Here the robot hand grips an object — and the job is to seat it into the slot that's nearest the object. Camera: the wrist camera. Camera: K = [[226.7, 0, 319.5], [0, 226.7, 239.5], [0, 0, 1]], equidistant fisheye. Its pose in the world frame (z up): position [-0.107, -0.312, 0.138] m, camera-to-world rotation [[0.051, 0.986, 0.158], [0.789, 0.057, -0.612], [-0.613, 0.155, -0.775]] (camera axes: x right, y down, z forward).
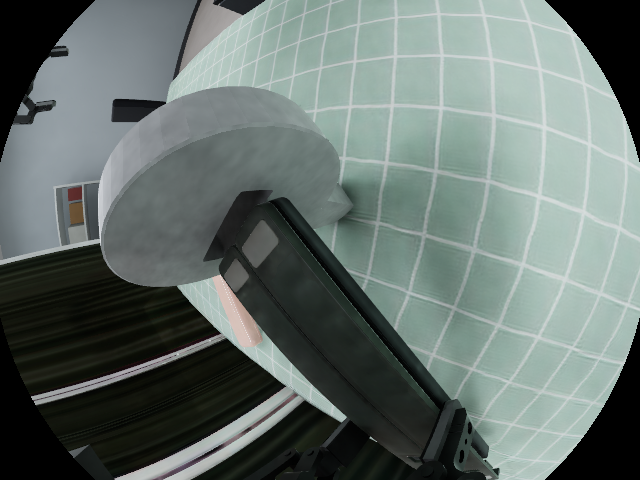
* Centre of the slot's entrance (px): (231, 231)
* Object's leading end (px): (243, 236)
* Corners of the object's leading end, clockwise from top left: (255, 201), (281, 193), (236, 257), (216, 268)
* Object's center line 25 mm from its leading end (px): (274, 277)
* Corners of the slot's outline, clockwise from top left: (240, 190), (274, 189), (226, 257), (201, 262)
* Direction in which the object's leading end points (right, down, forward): [-0.62, -0.78, 0.07]
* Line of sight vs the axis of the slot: 65 degrees
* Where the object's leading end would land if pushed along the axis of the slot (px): (238, 224)
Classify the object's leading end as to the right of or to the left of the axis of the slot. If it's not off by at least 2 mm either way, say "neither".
Right
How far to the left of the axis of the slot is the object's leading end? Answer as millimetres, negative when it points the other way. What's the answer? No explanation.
-4.7
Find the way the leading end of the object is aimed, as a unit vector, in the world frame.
[-0.79, -0.58, 0.21]
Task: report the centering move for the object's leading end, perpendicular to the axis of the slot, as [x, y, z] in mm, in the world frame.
[3.2, -4.5, 1.9]
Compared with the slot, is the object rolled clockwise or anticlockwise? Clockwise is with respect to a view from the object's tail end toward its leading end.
Anticlockwise
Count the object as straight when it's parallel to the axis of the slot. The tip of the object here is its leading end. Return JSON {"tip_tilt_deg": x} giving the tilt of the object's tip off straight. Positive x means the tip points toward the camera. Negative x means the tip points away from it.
{"tip_tilt_deg": 6}
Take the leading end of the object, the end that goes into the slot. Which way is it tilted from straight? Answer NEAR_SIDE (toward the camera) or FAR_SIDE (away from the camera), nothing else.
NEAR_SIDE
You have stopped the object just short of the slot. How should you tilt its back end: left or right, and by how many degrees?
Left, 10°
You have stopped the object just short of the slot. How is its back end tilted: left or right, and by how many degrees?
Right, 10°
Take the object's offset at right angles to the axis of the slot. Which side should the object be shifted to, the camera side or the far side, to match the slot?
The far side, 3.5 mm.
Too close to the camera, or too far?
Too close.
